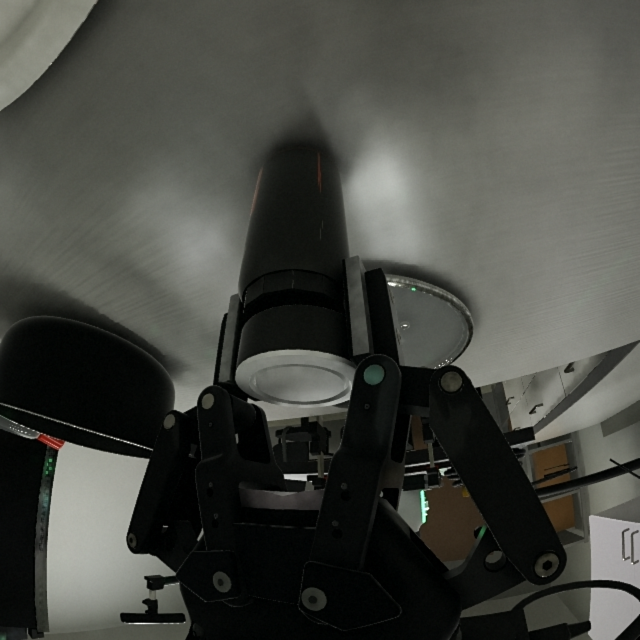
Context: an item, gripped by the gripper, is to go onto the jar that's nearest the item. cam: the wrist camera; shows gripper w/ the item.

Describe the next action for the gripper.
Tilt the item's rear end 4° away from the viewer, pivoting on its leading end. Move the item 2.5 mm to the left and 5.0 mm toward the viewer. Then slide it straight on.
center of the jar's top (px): (294, 320)
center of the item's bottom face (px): (301, 341)
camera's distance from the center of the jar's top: 10.8 cm
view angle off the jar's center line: 59°
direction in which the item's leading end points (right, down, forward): [0.01, -0.82, 0.57]
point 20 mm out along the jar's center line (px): (293, 376)

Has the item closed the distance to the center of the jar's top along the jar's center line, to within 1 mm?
no
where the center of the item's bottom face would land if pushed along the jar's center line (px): (302, 327)
